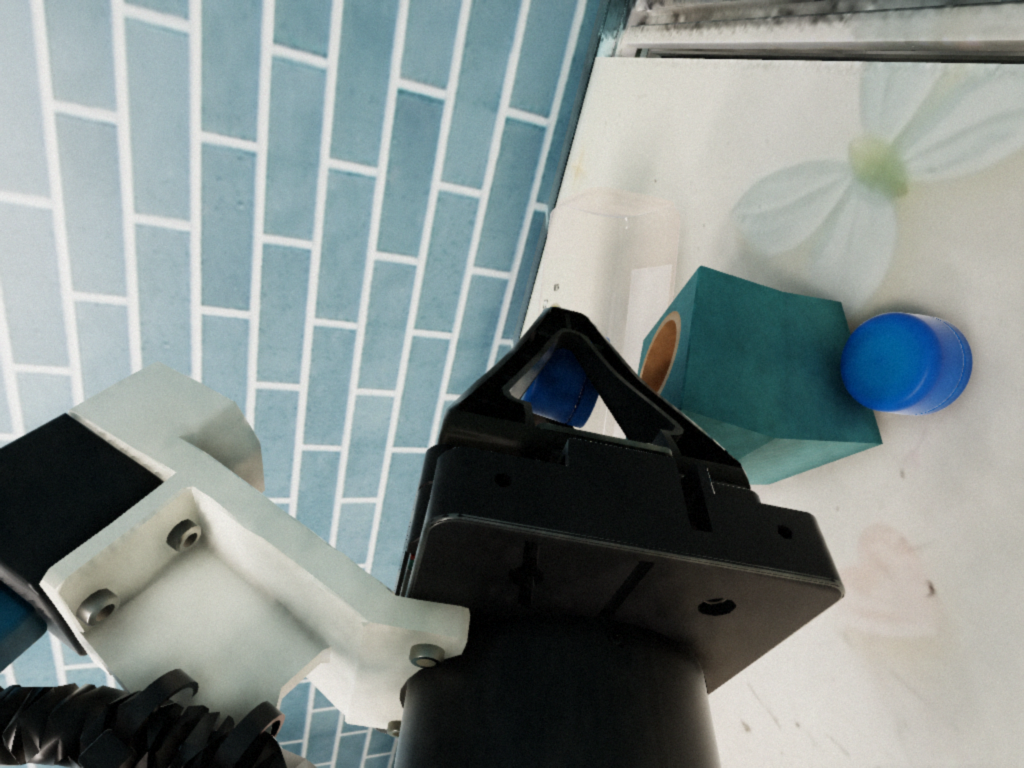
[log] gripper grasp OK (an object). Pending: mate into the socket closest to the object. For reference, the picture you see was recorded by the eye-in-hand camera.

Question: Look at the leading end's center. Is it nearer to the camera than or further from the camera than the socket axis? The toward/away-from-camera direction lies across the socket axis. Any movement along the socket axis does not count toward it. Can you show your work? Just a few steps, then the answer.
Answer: Leading end at [593, 382], socket at [657, 362]
Gap along the axis ≈ 23.0 mm
Pushed straight in, it lands at [661, 404]
Its miss has a component of 17.9 px nearer to the camera
Scale that way ≈ 0.82 px/mm
Offset = 17.9 / 0.82 = 21.8 mm
Final answer: Nearer

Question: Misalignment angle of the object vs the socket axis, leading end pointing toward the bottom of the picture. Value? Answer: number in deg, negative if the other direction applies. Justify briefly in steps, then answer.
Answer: Leading end at [593, 382]
10 mm back along its center line: [564, 373]
If it were straight, that would be at [564, 373]
The difference has a component of 0.2 px toward the bottom of the picture
At about 3.14 px/mm, that's 0.2 / 3.14 = 0.1 mm
Its rear end leans asin(0.1 / 10) = 1° that way, so its leading end points toward the top of the picture
Final answer: -1

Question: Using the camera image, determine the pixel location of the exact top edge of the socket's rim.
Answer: [671, 319]

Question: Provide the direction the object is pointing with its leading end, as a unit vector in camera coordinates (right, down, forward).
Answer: [0.96, 0.29, 0.03]

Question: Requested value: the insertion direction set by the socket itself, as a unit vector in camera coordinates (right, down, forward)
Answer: [0.95, 0.30, 0.03]
